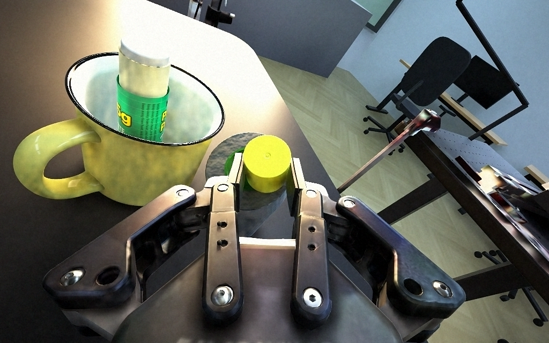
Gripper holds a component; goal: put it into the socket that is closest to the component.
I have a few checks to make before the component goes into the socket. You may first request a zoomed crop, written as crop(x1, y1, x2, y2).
crop(180, 90, 340, 250)
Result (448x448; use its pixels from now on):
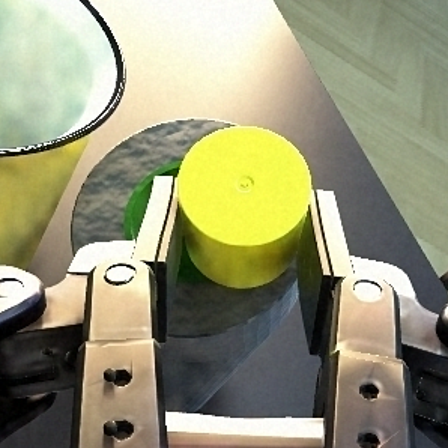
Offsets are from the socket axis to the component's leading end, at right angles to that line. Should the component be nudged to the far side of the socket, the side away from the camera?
Yes
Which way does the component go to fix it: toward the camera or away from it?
Away from the camera, 9 mm.
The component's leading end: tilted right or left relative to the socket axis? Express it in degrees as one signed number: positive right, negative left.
-2
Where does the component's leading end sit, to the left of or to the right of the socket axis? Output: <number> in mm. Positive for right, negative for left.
13
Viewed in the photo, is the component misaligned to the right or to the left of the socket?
Right
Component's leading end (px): (242,233)
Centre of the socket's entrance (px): (192,218)
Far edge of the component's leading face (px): (234,182)
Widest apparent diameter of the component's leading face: 114 px
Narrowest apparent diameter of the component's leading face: 105 px
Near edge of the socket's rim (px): (198,275)
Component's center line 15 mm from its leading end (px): (243,209)
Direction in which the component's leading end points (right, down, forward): [-0.05, 0.39, 0.92]
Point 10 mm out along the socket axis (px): (188,202)
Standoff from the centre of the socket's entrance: 5 mm
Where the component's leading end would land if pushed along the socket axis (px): (242,241)
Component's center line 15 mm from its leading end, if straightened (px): (241,208)
